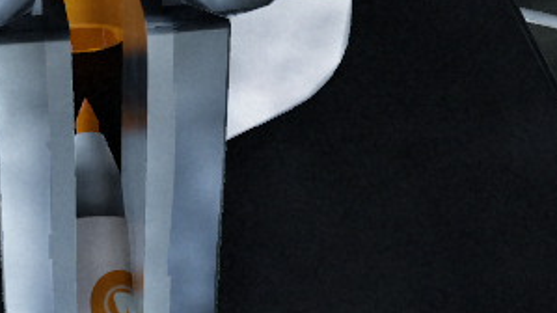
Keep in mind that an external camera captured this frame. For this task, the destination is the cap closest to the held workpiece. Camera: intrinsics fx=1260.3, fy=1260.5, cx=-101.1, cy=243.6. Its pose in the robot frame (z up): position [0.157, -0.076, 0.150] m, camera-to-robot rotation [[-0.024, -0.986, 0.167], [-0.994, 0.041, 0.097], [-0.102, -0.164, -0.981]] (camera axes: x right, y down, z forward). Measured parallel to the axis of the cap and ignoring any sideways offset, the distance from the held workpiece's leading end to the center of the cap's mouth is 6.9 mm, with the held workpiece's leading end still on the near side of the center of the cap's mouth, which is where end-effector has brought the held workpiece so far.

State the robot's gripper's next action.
Swing the held workpiece's tail end 5° farther from the camera, pivoting on its leading end. Then guide it straight in.

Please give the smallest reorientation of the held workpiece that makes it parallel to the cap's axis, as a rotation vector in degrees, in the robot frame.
[0, -5, -1]

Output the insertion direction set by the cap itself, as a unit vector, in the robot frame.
[1.00, 0.00, 0.00]

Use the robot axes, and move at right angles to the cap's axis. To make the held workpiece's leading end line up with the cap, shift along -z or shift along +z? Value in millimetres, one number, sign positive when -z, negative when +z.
-1

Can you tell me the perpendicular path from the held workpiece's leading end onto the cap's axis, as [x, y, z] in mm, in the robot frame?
[0.0, 0.2, 0.5]
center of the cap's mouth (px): (81, 39)
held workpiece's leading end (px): (85, 97)
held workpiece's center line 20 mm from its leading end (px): (96, 262)
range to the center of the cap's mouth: 15.2 cm
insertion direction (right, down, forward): [-0.02, -0.99, 0.17]
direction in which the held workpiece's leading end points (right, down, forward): [-0.03, -0.97, 0.26]
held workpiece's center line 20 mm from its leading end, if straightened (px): (93, 265)
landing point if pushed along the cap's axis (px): (82, 40)
